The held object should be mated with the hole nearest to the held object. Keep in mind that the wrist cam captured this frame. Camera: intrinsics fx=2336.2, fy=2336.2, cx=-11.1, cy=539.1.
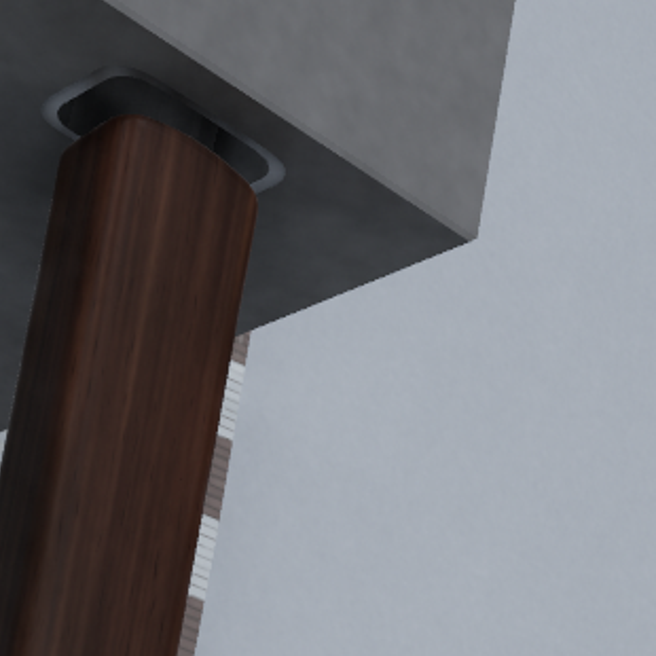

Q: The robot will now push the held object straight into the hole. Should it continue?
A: Not yet. Tilt the held object's back end 4° away from the camera, pivoting on its leading end. Shift the held object 2.5 mm away from the camera. Then slide it straight in.
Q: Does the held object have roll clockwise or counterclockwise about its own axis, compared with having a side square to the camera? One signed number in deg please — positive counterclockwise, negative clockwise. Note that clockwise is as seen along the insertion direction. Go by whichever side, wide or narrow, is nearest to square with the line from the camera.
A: -34
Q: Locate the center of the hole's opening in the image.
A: [163, 141]
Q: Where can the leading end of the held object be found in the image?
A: [164, 158]
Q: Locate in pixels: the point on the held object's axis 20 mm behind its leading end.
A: [125, 361]
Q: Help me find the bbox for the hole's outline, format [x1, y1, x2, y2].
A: [57, 76, 269, 202]
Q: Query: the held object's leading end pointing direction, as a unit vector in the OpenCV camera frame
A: [0.19, -0.88, 0.45]
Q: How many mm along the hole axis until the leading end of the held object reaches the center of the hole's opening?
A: 3.3 mm
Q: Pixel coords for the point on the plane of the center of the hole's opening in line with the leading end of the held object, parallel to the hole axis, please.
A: [171, 126]
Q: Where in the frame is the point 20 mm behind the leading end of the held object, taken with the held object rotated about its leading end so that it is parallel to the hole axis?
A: [117, 367]
